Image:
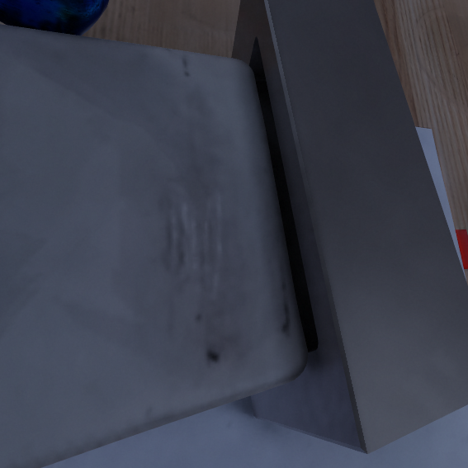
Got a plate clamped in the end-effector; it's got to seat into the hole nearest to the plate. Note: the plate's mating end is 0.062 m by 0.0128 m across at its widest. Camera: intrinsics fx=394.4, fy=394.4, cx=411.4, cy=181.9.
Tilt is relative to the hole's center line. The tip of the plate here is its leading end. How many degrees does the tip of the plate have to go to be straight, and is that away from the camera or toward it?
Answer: 4.8°, toward the camera
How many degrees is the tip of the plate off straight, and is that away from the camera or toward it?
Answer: 4.8°, away from the camera
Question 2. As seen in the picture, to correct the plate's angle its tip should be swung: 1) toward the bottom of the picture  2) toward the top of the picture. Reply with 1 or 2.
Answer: 2
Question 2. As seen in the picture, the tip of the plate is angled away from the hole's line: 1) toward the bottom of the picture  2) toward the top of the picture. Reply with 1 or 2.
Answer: 1
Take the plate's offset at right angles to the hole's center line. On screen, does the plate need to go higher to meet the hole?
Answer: Yes
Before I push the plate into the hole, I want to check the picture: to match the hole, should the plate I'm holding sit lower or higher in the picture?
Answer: higher
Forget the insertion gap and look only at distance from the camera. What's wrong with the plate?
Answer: Too close to the camera.
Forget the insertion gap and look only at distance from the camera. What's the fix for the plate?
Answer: Move it away from the camera.
